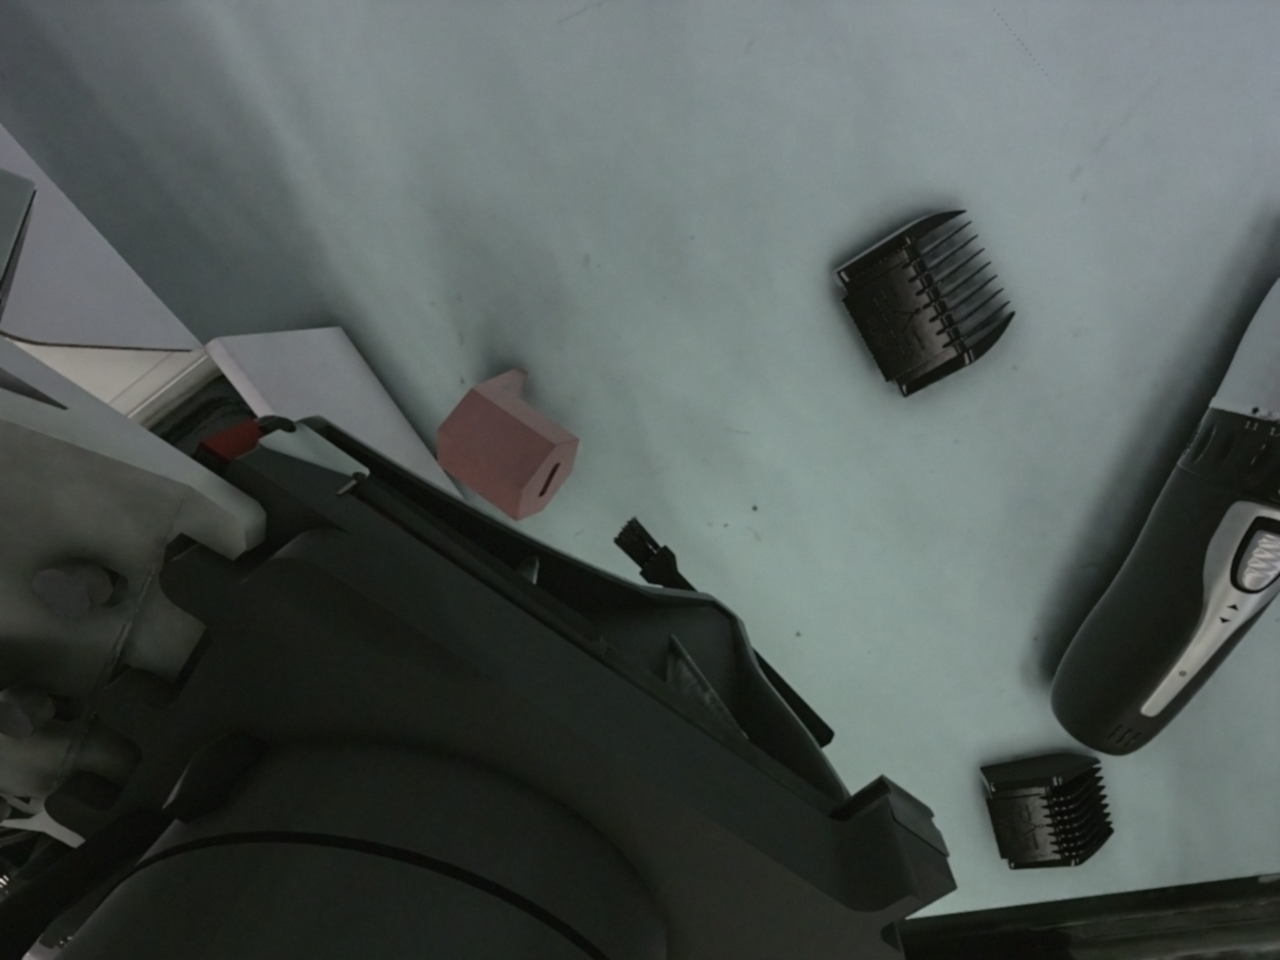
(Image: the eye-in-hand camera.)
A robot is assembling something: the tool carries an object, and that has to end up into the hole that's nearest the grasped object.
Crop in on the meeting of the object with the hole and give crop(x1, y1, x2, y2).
crop(520, 370, 760, 610)
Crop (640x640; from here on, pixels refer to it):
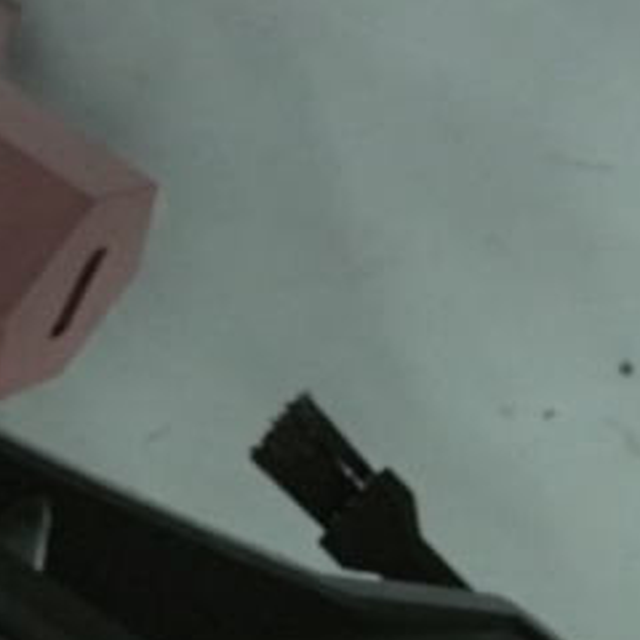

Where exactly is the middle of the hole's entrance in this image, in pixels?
[77, 293]

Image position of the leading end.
[270, 420]

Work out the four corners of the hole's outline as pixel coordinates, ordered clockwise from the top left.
[92, 250], [110, 244], [64, 334], [45, 341]

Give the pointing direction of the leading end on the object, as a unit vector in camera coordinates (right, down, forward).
[-0.69, -0.70, 0.21]

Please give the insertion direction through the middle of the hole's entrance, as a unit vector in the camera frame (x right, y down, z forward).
[-0.81, -0.54, 0.20]

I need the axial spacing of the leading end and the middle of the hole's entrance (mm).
27.9

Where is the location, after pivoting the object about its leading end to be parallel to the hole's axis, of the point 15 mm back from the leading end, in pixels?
[383, 498]

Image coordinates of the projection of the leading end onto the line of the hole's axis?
[273, 429]

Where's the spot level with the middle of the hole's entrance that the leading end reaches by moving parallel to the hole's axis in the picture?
[71, 281]

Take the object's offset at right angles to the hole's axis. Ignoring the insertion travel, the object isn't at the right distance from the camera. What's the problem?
It's too close to the camera.

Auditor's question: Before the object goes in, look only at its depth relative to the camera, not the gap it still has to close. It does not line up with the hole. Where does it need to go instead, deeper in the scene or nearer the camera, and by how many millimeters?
Deeper in the scene, 4.4 mm

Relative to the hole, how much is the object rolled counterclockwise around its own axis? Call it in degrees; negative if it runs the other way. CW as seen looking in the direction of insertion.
15

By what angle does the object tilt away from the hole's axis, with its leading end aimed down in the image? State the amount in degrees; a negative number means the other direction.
-11

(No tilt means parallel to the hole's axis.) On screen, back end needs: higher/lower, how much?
Higher, 11°
